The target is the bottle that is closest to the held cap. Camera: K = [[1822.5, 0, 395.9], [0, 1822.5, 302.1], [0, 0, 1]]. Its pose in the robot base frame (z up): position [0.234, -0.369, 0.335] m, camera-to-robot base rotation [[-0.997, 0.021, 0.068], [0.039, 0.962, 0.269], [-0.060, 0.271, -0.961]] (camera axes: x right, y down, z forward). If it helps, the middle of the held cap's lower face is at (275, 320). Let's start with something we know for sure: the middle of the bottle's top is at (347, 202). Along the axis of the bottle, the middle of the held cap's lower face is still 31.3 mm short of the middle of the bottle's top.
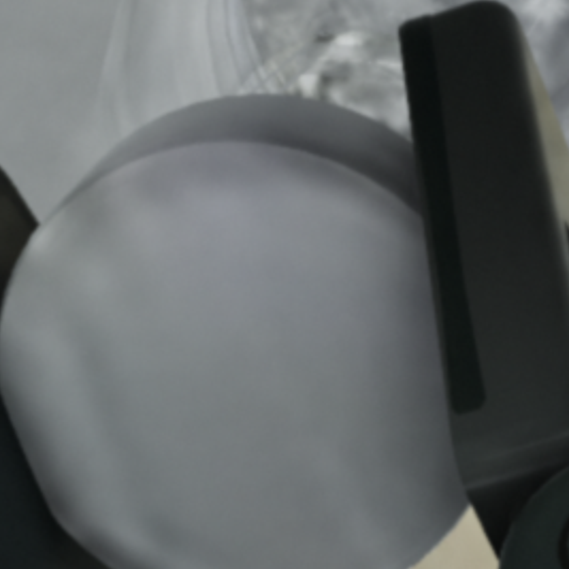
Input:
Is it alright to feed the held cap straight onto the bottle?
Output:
Not yet. Swing the held cap's rear end 3° up in the image, pivoting on its leading end. Shift the held cap 0.2 cm right. Then guide it straight on.
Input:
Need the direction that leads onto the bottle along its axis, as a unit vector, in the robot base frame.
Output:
[0.00, 0.00, -1.00]
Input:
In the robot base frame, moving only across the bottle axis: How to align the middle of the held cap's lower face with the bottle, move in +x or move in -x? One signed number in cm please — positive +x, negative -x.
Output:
-0.2
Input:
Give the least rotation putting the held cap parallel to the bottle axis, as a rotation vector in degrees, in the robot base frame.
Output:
[3, -1, 0]
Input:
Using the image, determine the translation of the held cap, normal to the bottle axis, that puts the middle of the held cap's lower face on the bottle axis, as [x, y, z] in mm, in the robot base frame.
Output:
[-1.9, -0.6, 0.0]
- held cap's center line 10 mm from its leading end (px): (250, 378)
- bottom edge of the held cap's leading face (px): (281, 533)
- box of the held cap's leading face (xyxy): [45, 89, 510, 533]
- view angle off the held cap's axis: 21°
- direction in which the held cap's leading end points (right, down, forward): [0.08, -0.32, 0.94]
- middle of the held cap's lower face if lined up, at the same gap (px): (304, 311)
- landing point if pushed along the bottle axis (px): (323, 210)
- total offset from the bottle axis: 0.2 cm
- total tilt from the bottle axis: 4°
